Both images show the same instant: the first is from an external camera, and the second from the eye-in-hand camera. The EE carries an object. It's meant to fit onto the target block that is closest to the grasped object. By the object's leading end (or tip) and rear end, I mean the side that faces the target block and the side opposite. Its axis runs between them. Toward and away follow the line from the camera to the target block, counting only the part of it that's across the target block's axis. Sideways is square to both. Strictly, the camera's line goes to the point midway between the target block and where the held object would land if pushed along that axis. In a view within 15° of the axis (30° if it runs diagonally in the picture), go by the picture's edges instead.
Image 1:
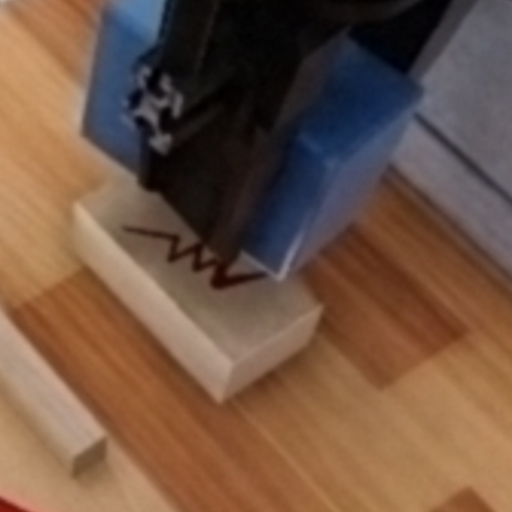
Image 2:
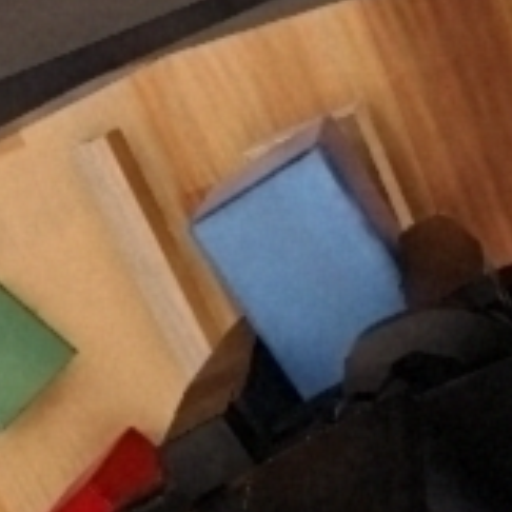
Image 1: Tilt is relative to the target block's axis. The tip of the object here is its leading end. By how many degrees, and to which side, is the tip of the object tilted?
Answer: 3° to the left

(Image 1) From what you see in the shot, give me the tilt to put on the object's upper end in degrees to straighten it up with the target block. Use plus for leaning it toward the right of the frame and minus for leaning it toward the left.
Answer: -3°

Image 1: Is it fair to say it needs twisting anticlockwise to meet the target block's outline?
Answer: No

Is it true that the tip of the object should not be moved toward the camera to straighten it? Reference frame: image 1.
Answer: Yes

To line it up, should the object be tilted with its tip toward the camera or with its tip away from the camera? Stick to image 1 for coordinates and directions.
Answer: Tilt it 5° with its tip away from the camera.

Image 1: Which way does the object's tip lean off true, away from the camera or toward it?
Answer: Toward

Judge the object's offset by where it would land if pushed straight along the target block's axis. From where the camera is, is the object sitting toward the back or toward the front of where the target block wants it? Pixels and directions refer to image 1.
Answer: back

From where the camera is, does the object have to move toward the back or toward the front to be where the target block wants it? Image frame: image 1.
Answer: front

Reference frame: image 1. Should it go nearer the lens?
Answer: Yes
